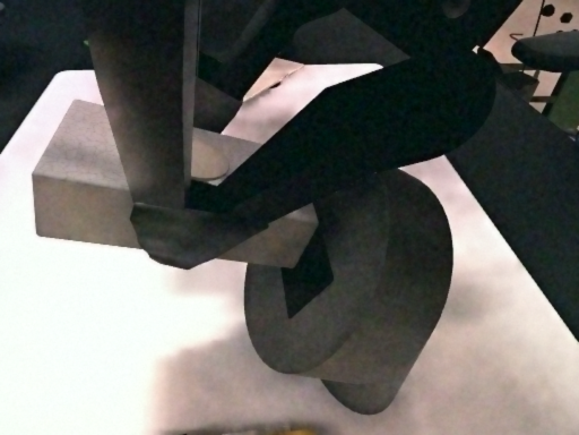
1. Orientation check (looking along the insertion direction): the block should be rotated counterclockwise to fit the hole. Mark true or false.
False
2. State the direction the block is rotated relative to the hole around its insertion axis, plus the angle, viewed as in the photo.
counterclockwise, 2°
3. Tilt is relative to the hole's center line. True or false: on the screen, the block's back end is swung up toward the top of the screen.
False
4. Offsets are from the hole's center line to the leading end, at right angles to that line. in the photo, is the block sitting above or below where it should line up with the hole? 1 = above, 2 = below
1
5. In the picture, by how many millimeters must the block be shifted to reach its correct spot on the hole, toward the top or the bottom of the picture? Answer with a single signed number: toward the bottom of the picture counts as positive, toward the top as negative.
+12 mm
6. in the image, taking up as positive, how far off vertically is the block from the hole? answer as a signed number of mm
+12 mm
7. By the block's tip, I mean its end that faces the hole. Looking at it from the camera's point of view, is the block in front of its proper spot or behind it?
behind
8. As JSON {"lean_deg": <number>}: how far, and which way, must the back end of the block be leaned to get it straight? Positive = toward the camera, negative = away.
{"lean_deg": 8}
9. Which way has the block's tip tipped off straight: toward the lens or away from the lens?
Toward the lens, by 8°.
